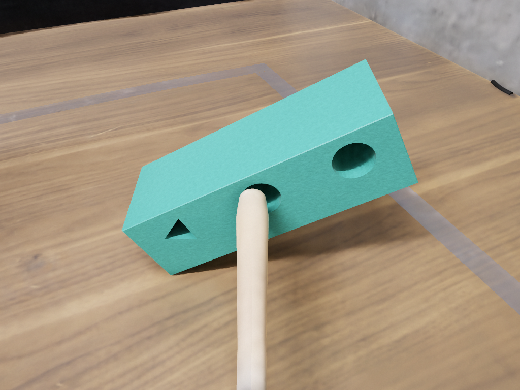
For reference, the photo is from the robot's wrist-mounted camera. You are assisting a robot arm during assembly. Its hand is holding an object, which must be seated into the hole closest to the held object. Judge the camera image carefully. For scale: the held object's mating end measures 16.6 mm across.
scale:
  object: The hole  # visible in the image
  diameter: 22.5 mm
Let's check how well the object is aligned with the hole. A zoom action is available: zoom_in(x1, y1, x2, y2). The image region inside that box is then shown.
zoom_in(190, 70, 390, 270)
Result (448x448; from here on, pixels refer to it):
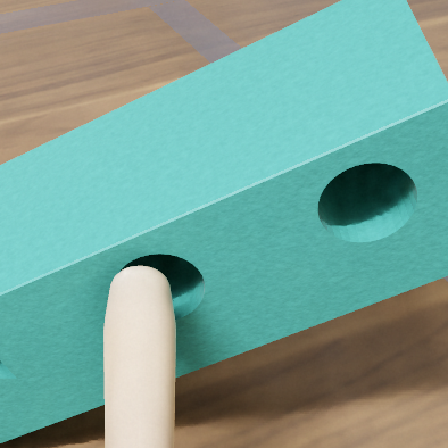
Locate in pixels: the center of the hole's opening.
(159, 289)
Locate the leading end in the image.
(140, 277)
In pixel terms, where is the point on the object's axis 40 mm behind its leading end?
(139, 427)
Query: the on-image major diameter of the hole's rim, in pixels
92 px
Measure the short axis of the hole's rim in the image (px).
68 px
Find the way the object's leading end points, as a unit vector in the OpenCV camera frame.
[-0.01, -0.80, 0.60]
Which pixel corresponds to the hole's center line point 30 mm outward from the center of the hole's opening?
(161, 379)
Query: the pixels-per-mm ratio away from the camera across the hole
3.0
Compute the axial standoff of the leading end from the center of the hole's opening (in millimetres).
1.9 mm
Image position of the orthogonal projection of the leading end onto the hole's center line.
(159, 294)
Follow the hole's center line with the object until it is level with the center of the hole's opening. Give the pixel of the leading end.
(140, 272)
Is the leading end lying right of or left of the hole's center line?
left
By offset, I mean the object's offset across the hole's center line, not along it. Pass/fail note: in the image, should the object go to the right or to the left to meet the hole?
To the right
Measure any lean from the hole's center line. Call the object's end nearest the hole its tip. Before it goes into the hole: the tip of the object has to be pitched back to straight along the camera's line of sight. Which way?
Away from the lens
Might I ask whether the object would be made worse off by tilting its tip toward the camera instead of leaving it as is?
Yes
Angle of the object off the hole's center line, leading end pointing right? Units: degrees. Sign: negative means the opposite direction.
0.7
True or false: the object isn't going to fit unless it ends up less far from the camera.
False
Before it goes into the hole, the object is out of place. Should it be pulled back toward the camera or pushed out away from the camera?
Pushed out
